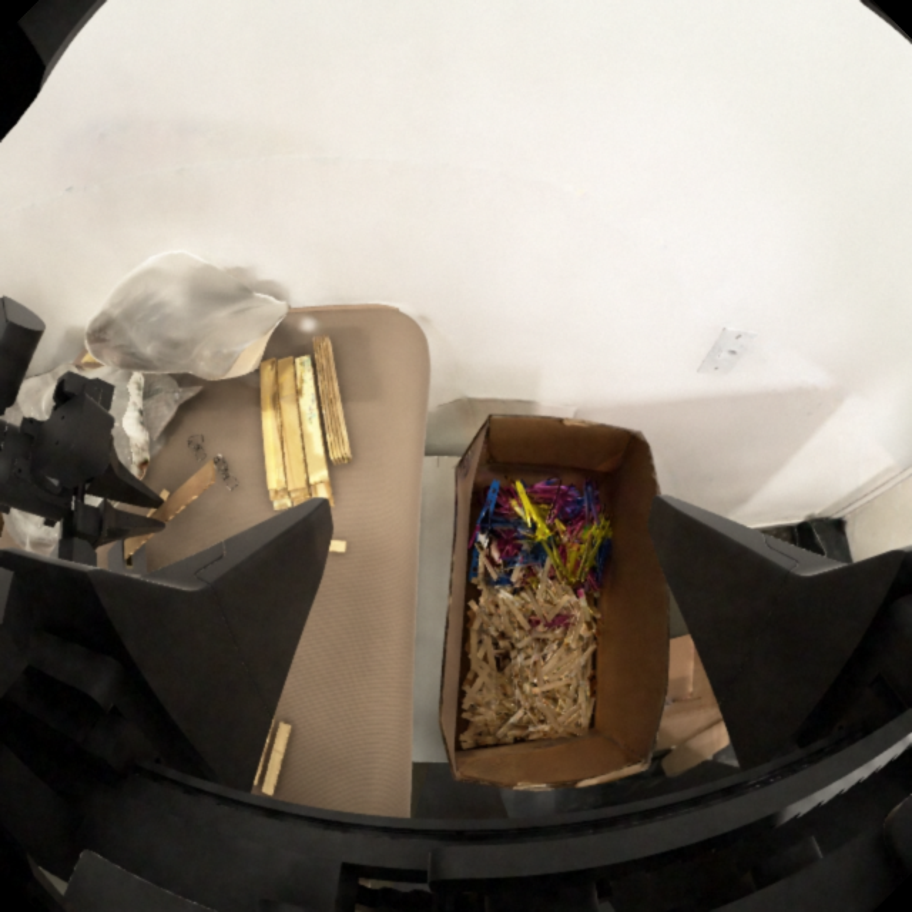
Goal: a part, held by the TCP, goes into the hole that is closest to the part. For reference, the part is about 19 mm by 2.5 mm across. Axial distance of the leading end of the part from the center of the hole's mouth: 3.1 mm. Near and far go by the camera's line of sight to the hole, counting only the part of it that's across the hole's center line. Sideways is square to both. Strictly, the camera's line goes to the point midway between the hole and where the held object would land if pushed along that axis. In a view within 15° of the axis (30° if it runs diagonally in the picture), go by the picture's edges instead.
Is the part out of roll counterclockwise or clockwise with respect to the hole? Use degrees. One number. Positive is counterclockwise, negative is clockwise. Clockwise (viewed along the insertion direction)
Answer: 0
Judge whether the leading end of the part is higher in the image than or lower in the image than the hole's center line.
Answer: higher
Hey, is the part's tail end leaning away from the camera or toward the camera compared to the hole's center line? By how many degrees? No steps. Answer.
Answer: away, 1°
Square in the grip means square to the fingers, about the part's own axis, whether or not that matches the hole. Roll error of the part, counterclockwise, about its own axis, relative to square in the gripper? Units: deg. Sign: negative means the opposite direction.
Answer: 1
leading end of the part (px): (125, 550)
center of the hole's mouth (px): (128, 554)
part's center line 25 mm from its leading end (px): (134, 541)
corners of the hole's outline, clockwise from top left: (125, 543), (131, 544), (132, 566), (126, 565)
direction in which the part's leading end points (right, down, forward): [-0.84, 0.48, 0.24]
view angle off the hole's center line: 31°
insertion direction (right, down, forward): [-0.84, 0.48, 0.26]
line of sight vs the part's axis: 32°
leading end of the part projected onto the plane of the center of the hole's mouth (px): (124, 551)
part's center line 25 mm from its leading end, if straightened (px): (134, 541)
